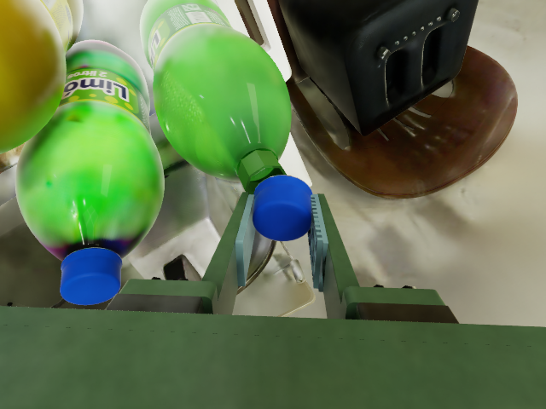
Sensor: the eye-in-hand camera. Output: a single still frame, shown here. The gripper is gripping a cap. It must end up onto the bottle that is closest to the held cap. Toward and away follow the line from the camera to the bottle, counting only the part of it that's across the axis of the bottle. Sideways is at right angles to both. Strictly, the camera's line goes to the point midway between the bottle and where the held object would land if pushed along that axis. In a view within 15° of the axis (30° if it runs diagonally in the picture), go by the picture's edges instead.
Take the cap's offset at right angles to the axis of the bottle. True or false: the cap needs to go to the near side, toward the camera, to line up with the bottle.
True
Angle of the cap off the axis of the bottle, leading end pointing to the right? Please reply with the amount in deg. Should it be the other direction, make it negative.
22
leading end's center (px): (283, 198)
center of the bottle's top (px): (266, 183)
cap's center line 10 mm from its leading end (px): (282, 211)
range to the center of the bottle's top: 16.7 cm
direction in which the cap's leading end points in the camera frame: [0.05, -0.70, 0.71]
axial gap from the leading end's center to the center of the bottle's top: 12.0 mm
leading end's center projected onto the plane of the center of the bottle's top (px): (275, 184)
